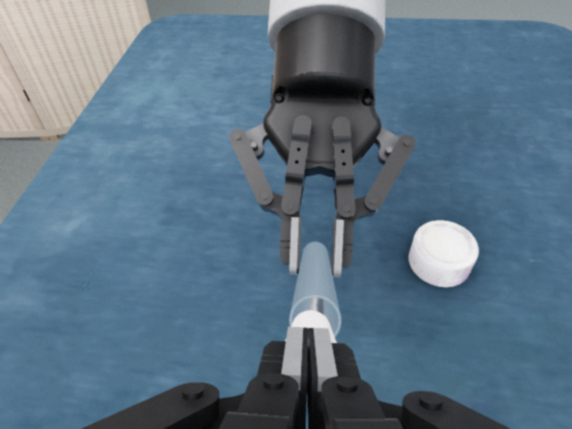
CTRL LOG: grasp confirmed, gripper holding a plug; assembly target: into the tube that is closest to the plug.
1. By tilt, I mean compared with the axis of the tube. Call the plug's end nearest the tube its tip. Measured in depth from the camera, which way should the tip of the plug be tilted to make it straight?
Away from the camera
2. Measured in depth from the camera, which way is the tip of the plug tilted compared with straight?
Toward the camera
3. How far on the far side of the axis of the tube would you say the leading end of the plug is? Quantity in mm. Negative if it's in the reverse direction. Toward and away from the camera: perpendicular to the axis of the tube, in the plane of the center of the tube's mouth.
2
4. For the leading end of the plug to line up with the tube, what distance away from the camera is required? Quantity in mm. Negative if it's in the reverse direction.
-2
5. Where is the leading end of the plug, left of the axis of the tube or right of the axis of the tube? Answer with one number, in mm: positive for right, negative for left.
-2
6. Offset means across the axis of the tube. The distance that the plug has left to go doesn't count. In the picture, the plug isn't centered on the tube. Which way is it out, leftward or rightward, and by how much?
Leftward, 2 mm
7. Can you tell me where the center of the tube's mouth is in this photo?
(315, 320)
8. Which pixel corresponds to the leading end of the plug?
(311, 327)
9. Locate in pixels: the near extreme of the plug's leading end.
(310, 309)
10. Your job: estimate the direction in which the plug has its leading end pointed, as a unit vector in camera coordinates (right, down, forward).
[0.06, -0.18, 0.98]
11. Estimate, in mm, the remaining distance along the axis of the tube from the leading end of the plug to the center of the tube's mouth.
4 mm
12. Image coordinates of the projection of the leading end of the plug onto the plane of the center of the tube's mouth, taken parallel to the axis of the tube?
(311, 324)
